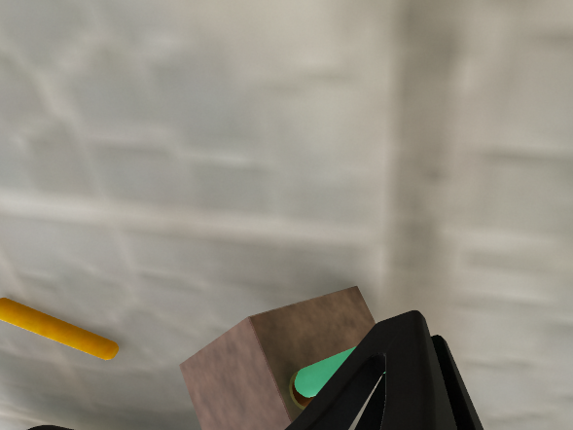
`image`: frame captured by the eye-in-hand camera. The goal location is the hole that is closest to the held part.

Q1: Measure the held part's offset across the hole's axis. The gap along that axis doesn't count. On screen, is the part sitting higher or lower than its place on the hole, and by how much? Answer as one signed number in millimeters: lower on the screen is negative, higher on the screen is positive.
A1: +2.0 mm

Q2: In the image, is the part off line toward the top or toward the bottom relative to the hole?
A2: Toward the top

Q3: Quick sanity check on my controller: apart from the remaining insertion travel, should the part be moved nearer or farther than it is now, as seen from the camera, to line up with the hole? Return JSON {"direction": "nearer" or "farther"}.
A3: {"direction": "farther"}

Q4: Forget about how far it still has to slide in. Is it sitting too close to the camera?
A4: Yes

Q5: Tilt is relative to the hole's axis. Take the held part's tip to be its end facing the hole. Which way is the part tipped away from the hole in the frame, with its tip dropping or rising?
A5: rising

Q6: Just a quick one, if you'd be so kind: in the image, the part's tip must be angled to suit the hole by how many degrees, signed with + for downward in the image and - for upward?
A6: +5°

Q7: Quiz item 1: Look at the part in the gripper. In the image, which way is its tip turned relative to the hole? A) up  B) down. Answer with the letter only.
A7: A

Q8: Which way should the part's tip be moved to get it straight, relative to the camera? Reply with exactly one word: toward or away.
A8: away

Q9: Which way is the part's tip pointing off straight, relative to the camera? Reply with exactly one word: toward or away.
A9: toward

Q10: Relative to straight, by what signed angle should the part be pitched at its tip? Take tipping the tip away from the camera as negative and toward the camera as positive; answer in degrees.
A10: -4°
